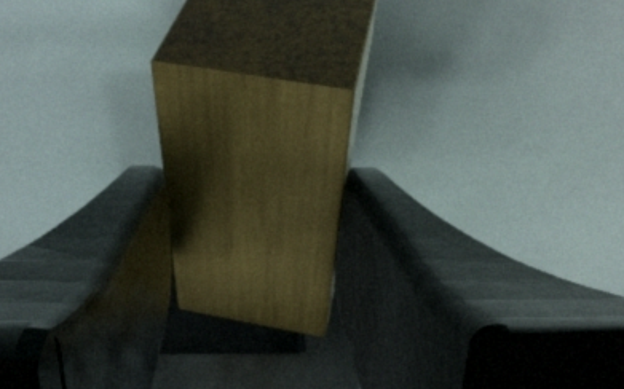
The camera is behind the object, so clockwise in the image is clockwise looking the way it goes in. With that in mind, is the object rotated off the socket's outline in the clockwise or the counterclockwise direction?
It's rotated off in the clockwise direction.
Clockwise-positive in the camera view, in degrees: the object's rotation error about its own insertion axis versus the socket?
14°
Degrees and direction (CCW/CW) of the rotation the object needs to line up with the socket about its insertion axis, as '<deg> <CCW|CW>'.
14 CCW
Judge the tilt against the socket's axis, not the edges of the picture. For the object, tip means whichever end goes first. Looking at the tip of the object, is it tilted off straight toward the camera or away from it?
Toward
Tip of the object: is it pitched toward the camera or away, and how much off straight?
Toward, 6°
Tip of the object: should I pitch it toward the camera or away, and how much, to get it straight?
Away, 6°
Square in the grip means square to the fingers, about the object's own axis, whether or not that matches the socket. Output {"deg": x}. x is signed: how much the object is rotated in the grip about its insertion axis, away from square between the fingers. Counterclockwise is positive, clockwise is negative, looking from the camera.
{"deg": -14}
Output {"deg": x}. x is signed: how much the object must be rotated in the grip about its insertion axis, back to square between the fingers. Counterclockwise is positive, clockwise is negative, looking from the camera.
{"deg": 14}
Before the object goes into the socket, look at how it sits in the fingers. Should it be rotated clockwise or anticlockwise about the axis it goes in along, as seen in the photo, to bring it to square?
It should be rotated anticlockwise.
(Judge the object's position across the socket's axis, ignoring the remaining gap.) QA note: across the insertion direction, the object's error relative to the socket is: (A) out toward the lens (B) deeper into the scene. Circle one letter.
B
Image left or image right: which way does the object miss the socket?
Image right
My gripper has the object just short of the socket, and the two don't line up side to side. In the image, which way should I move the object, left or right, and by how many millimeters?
Left, 8.6 mm
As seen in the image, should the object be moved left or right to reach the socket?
Left
